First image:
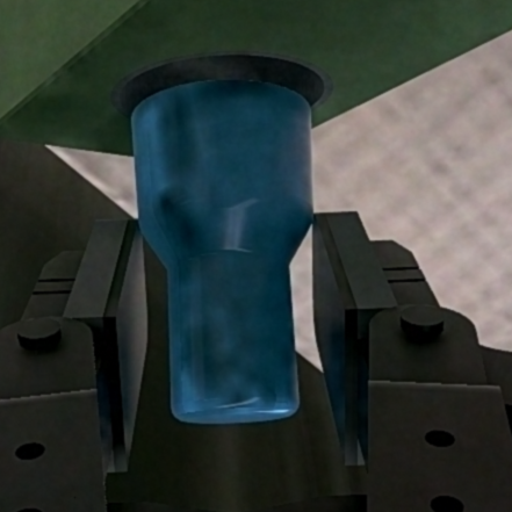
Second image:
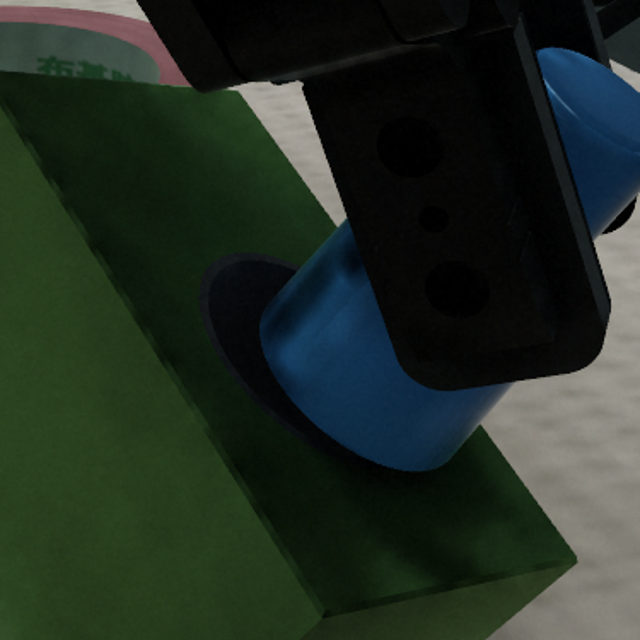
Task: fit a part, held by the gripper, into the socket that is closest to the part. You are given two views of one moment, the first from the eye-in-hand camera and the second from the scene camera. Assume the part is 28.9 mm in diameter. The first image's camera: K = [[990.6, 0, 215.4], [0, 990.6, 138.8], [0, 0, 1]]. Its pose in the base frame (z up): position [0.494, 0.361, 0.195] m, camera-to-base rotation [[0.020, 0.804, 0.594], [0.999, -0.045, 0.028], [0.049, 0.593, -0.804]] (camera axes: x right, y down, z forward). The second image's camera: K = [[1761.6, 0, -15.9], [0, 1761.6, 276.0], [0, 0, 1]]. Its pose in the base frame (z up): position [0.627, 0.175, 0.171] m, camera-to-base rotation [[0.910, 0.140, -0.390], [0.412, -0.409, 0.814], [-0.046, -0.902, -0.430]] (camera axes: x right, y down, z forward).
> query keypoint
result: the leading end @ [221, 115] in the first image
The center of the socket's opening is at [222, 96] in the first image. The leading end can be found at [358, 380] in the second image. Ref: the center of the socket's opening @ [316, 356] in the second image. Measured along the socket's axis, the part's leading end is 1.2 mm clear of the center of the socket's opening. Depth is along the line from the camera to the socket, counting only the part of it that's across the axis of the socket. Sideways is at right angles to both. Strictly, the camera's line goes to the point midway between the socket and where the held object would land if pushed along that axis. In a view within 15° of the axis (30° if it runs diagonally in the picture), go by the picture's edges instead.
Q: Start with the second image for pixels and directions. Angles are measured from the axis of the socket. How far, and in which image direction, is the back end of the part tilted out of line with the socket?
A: 2° to the left
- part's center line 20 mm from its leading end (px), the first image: [226, 235]
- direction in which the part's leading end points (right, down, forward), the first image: [-0.04, -0.93, 0.36]
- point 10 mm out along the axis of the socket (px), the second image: [365, 304]
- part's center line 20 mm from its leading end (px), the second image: [455, 269]
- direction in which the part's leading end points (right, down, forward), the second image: [-0.45, 0.68, 0.58]
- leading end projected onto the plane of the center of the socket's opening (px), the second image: [352, 386]
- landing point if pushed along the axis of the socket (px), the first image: [220, 108]
